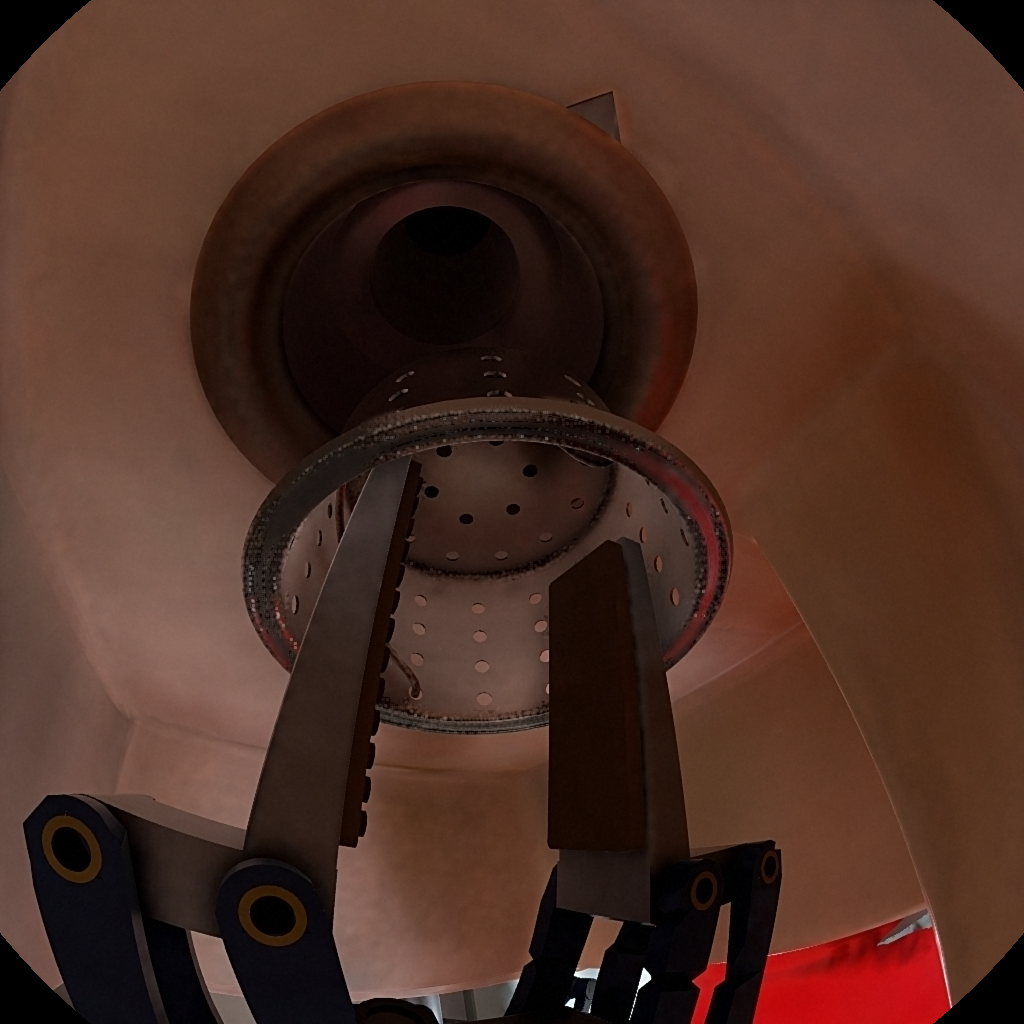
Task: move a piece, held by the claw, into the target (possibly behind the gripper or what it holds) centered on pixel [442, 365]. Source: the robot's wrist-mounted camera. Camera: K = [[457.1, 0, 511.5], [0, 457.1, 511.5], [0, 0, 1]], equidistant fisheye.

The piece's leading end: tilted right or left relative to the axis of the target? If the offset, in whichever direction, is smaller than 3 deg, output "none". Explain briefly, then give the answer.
Leading end at (480, 480)
30 mm back along its center line: (488, 580)
If it were straight, that would be at (491, 593)
The difference has a component of 2.7 px left
At about 5.63 px/mm, that's 2.7 / 5.63 = 0.5 mm
Its rear end leans asin(0.5 / 30) = 1° that way, so its leading end points right
Final answer: none

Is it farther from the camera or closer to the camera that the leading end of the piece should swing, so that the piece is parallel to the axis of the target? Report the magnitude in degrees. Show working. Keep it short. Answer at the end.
If it were straight, the piece would be seen about 43° from end-on
It's seen about 35° from end-on
Its rear end leans 43 - 35 = 8° closer to the camera, so its leading end points farther from the camera
Final answer: Closer, 8 deg

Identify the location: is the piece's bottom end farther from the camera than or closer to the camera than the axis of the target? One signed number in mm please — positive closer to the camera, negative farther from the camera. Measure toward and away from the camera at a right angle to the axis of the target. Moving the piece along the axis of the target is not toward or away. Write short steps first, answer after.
Leading end at (480, 480), target at (442, 365)
Gap along the axis ≈ 9.9 mm
Pushed straight in, it lands at (477, 452)
Its miss has a component of 88.2 px farther from the camera
Scale that way ≈ 3.69 px/mm
Offset = 88.2 / 3.69 = 23.9 mm
Final answer: -23.9
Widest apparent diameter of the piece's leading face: 277 px
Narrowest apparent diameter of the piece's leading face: 230 px
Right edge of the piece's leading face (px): (615, 473)
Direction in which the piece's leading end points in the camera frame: [-0.10, -0.63, 0.77]
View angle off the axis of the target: 29 deg
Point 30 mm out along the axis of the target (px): (441, 458)
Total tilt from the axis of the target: 8 deg
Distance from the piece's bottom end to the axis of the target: 24.9 mm
